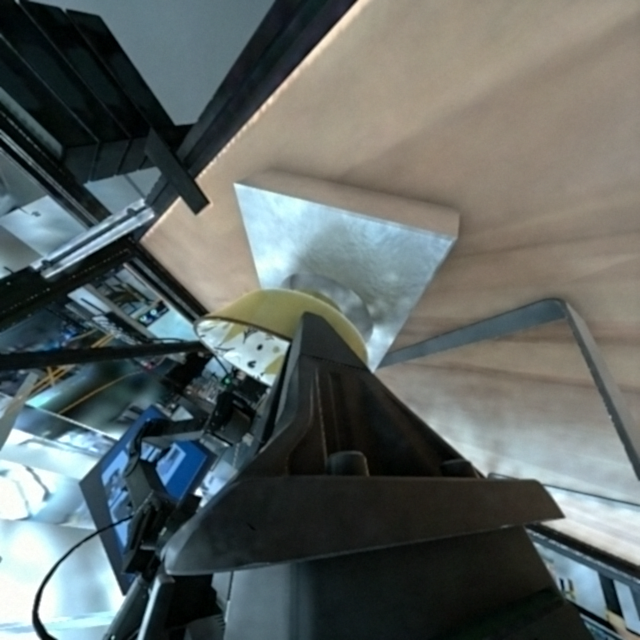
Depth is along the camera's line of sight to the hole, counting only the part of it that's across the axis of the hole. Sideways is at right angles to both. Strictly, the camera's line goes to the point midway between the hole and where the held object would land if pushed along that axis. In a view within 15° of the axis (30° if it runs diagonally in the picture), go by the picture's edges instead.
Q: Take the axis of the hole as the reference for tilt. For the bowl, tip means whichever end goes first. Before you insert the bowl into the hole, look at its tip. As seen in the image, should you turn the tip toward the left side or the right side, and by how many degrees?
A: The right side, 6 degrees
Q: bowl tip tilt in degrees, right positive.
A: -6
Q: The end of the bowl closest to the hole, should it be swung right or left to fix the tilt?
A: It should be swung right.
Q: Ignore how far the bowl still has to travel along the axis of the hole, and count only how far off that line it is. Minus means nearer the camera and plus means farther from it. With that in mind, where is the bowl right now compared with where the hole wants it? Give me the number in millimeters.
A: -6 mm
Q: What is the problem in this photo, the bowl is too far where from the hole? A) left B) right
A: A
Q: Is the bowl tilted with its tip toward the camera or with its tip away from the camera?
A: It's tilted 3° with its tip toward the camera.
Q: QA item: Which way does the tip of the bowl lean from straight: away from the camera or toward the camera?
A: The tip leans 3° toward the camera.
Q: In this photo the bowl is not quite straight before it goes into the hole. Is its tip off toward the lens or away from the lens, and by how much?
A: Toward the lens, 3°
